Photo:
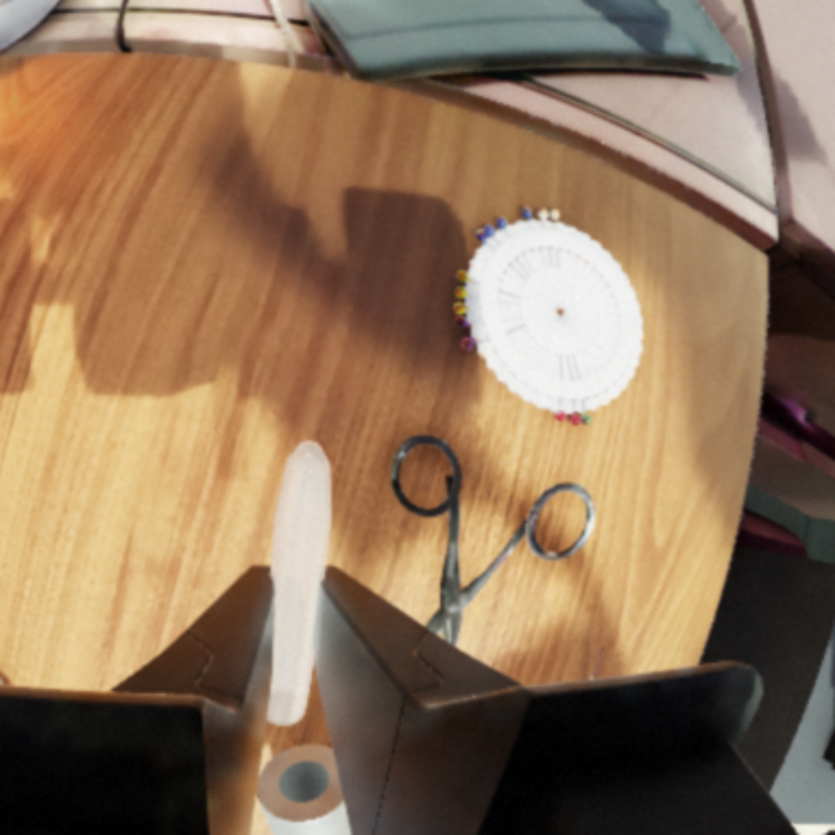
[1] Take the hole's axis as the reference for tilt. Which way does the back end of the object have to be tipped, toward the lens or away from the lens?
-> Away from the lens
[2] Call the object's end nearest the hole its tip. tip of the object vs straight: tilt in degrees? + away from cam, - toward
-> +12°
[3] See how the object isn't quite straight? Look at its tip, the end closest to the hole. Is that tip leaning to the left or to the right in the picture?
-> Left
